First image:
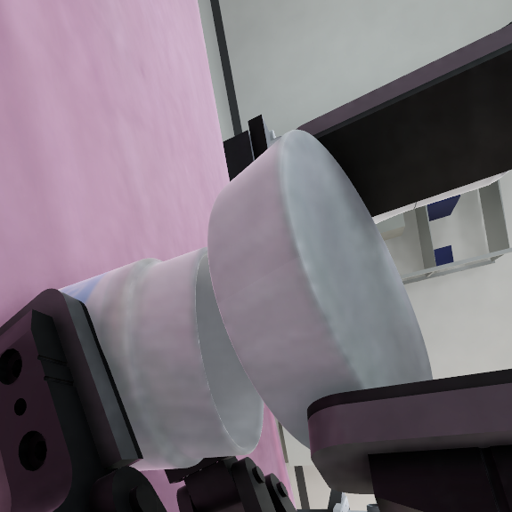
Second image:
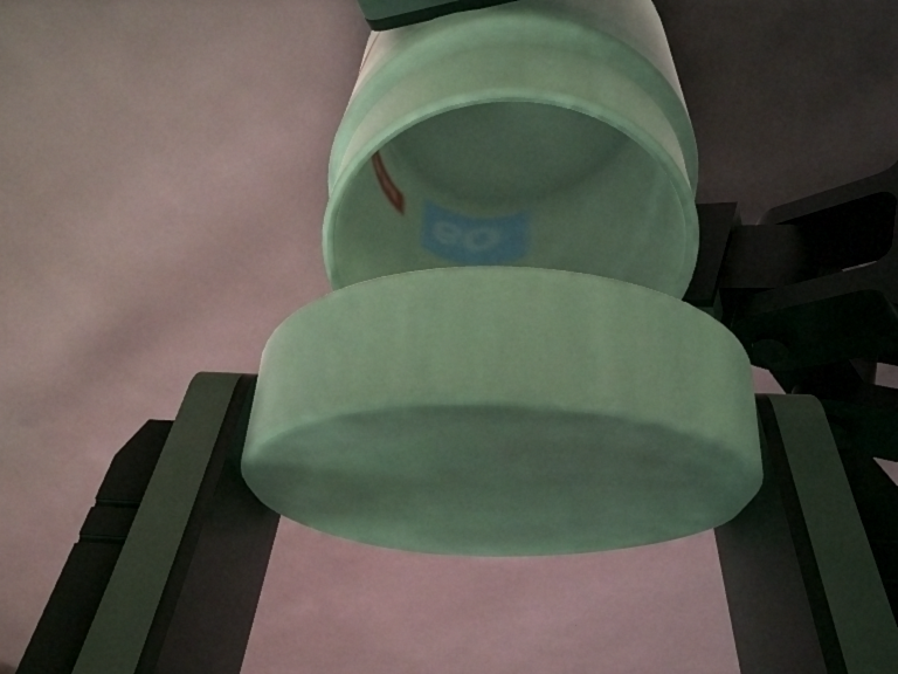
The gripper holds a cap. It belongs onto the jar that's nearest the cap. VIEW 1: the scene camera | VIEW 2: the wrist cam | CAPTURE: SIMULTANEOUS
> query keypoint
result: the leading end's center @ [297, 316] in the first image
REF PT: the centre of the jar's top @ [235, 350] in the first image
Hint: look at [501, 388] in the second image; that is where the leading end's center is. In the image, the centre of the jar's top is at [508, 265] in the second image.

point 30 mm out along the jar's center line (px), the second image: [502, 461]
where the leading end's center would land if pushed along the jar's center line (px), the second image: [503, 305]
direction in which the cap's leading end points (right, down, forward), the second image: [0.05, -0.89, 0.46]
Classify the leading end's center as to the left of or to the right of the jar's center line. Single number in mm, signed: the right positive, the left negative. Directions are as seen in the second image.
0
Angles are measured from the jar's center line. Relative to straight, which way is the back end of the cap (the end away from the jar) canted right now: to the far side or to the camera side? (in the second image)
Far side
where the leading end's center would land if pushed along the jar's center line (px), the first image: [225, 332]
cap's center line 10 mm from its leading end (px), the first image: [351, 292]
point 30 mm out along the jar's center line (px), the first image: [393, 318]
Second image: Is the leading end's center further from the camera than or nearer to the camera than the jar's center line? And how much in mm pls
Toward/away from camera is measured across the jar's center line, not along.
further, 6 mm
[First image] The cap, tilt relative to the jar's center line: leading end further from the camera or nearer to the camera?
further
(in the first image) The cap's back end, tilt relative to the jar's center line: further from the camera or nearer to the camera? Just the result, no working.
nearer
